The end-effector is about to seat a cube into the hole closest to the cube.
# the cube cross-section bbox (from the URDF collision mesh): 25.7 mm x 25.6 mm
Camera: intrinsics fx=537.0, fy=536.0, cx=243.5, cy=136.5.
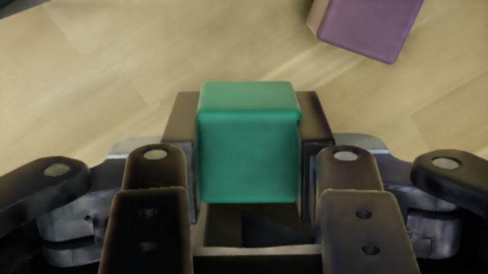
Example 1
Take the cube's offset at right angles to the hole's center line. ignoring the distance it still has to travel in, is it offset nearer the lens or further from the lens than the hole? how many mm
nearer the lens, 10.3 mm
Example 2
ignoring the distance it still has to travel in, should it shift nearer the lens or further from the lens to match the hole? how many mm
further from the lens, 10.3 mm
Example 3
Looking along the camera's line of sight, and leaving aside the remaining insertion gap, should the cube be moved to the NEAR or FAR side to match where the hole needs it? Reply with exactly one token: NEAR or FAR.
FAR
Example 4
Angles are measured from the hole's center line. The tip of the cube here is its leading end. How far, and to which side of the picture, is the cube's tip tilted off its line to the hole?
22° to the right
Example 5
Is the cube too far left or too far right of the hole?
left
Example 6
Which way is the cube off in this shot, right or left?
It's off to the left.
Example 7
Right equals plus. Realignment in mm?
18.0 mm
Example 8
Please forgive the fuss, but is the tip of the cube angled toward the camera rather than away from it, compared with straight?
No
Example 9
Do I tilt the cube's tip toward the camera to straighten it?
Yes.
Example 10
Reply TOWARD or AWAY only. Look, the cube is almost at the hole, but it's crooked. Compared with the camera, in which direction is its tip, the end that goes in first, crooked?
AWAY
